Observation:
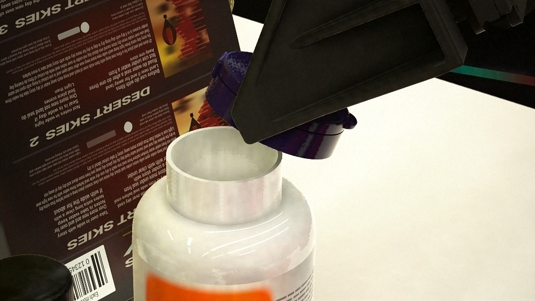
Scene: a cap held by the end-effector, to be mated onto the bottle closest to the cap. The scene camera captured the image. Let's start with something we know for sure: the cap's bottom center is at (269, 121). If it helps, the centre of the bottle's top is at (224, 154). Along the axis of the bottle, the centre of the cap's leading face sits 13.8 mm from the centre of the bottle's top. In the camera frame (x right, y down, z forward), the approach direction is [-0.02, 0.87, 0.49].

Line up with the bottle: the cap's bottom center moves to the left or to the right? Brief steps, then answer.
Bottom at (269, 121), bottle at (224, 154)
Gap along the axis ≈ 13.8 mm
Pushed straight on, it lands at (269, 157)
Its miss has a component of 44.8 px to the right
Scale that way ≈ 2.97 px/mm
Offset = 44.8 / 2.97 = 15.1 mm
Answer: left

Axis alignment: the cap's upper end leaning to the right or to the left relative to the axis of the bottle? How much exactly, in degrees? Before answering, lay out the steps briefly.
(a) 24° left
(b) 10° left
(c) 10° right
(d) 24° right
Bottom at (269, 121)
10 mm back along its center line: (282, 96)
If it were straight, that would be at (270, 95)
The difference has a component of 12.4 px to the right
At about 3.03 px/mm, that's 12.4 / 3.03 = 4.1 mm
Its upper end leans asin(4.1 / 10) = 24° that way, so its bottom points to the left
Answer: d

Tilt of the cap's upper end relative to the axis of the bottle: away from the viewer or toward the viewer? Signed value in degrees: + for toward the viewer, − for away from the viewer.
-8
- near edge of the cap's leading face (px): (274, 149)
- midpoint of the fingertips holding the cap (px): (251, 108)
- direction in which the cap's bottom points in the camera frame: [-0.42, 0.84, 0.33]
